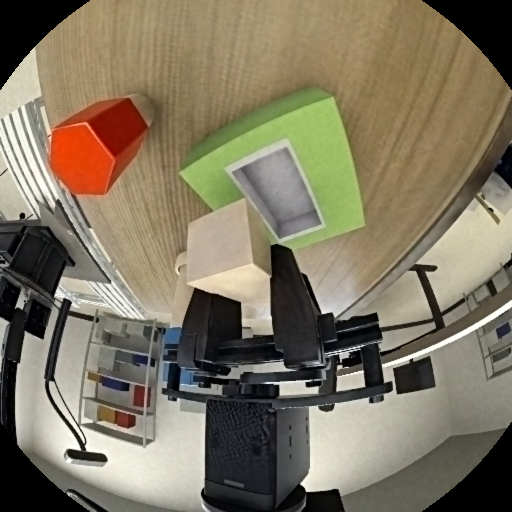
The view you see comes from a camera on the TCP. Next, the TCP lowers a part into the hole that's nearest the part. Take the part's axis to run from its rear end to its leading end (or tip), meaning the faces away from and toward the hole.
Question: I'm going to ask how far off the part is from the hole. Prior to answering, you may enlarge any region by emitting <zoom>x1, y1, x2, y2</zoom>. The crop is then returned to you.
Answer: <zoom>100, 40, 400, 340</zoom>
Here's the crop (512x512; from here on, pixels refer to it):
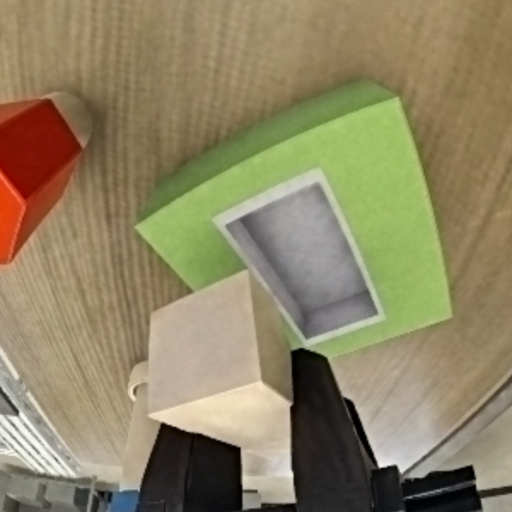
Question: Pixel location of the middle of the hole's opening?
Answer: (312, 273)
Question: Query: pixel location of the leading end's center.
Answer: (255, 343)
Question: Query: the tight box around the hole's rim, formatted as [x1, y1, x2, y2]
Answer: [224, 180, 378, 339]
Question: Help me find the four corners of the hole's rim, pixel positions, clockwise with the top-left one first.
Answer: (224, 225), (318, 180), (378, 314), (306, 339)
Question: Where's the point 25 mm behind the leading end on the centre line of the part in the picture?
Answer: (263, 420)
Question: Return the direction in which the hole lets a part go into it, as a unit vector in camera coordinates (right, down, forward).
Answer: [-0.02, -0.80, 0.59]
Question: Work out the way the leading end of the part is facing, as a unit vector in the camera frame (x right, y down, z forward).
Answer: [-0.11, -0.89, 0.44]
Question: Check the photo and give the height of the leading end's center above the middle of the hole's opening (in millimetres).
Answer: 35.2 mm
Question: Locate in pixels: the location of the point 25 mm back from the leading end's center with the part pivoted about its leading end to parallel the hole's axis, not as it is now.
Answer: (255, 414)
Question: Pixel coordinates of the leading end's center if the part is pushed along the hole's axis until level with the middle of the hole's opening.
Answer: (255, 272)
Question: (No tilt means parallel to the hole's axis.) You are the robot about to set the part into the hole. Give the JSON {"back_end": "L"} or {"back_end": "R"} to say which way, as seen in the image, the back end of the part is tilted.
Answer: {"back_end": "R"}
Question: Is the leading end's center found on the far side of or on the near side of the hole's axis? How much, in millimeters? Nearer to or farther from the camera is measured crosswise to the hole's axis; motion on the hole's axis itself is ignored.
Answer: near side, 2.8 mm
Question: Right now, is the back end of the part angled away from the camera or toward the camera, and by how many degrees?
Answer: Away from the camera, 10 degrees
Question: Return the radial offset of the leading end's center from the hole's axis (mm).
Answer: 21.6 mm
